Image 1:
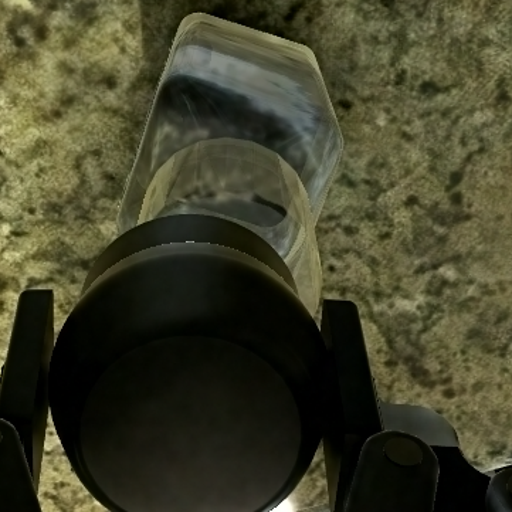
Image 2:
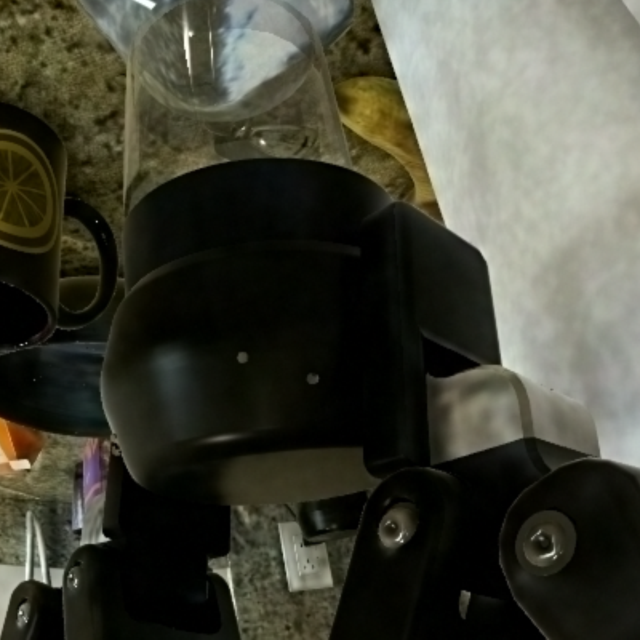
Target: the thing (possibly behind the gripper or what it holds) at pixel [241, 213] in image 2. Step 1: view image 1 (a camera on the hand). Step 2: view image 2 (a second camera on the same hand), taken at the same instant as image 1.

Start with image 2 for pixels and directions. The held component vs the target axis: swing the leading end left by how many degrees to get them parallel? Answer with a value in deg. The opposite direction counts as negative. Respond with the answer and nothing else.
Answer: 2
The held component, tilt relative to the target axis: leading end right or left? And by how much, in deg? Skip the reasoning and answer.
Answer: right, 2°
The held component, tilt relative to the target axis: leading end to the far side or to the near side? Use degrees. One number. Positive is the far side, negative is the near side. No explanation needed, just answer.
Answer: -2
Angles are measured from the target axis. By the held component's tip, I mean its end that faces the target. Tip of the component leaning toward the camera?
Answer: Yes
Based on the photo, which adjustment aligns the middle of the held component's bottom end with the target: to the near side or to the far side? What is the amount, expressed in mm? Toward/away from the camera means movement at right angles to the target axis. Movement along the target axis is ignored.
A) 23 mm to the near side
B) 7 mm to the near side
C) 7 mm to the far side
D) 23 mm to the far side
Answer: C
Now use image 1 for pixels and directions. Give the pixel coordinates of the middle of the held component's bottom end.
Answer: (189,316)
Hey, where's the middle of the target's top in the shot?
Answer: (223,285)
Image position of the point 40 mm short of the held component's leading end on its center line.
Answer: (190,426)
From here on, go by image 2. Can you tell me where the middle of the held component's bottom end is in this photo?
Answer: (261,239)
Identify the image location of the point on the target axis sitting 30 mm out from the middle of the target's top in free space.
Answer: (260,358)
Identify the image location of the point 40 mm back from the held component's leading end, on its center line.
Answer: (285,467)
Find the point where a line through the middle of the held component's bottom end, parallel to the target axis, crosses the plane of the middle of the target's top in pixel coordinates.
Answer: (254,190)
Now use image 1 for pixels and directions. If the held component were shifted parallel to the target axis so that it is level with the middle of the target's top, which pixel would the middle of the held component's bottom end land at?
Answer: (192,293)
